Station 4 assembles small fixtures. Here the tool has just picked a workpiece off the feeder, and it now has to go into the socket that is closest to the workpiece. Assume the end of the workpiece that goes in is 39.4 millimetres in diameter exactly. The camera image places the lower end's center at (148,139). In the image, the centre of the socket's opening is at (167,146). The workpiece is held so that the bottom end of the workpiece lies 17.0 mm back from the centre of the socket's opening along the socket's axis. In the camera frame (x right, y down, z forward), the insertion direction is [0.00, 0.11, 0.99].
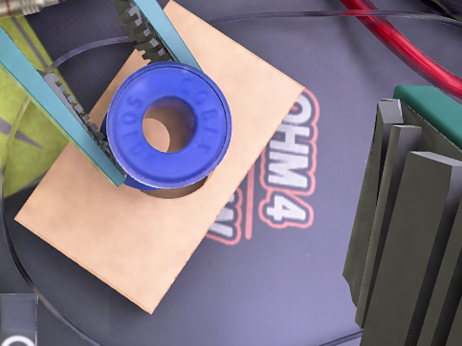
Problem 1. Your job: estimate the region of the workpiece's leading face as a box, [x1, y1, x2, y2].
[98, 89, 197, 190]
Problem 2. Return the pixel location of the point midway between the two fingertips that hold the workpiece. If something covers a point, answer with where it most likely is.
(159,138)
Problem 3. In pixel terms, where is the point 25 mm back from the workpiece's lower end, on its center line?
(157,134)
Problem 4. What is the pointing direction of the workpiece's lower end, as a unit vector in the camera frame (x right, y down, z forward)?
[-0.07, -0.02, 1.00]
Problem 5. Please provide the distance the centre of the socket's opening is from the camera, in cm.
28.5 cm
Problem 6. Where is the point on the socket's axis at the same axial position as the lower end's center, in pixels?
(171,137)
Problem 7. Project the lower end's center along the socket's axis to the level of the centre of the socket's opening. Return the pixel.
(145,148)
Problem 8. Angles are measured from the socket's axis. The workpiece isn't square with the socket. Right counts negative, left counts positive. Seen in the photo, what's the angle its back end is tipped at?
-4.0°
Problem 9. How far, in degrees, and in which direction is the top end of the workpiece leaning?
4.0° to the right
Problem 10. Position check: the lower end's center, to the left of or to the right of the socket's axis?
Left
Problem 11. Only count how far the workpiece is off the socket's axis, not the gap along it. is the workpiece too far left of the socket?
yes
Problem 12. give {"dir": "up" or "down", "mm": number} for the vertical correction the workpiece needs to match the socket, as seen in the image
{"dir": "up", "mm": 0.9}
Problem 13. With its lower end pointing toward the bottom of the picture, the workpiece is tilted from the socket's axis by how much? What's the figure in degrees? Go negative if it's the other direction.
-7.8
